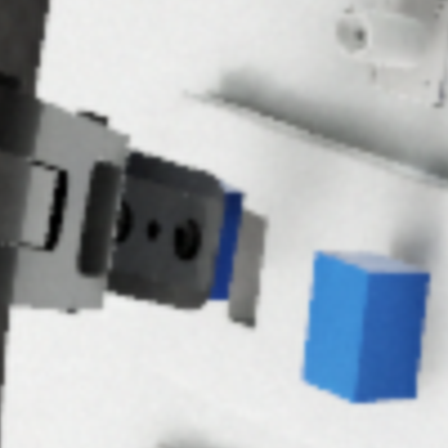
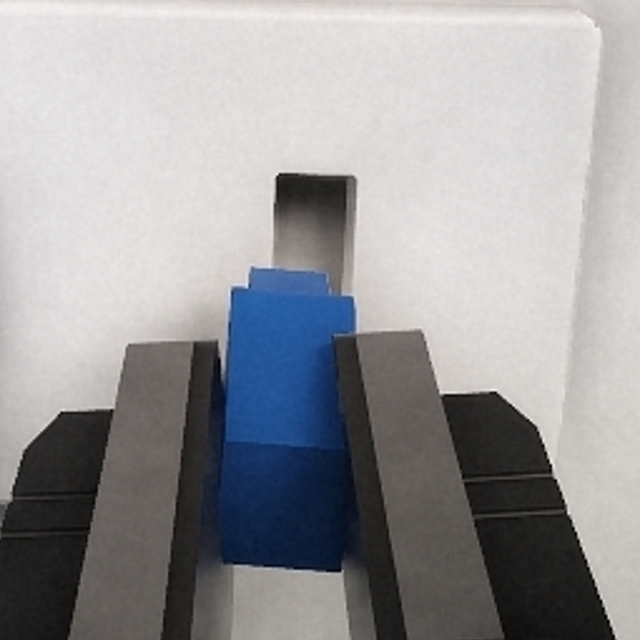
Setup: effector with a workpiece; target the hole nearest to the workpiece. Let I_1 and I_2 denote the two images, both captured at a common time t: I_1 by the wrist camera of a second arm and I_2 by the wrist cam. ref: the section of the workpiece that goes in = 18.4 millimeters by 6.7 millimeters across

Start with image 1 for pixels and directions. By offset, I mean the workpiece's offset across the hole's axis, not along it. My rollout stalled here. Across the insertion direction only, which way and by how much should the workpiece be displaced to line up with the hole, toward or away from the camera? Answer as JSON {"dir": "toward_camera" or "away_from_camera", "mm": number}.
{"dir": "away_from_camera", "mm": 4.4}
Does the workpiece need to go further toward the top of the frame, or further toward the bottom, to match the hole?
Further toward the bottom
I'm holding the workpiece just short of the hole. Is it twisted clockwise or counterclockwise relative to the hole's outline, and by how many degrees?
Clockwise, 4 degrees.
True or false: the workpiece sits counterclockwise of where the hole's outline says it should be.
False.
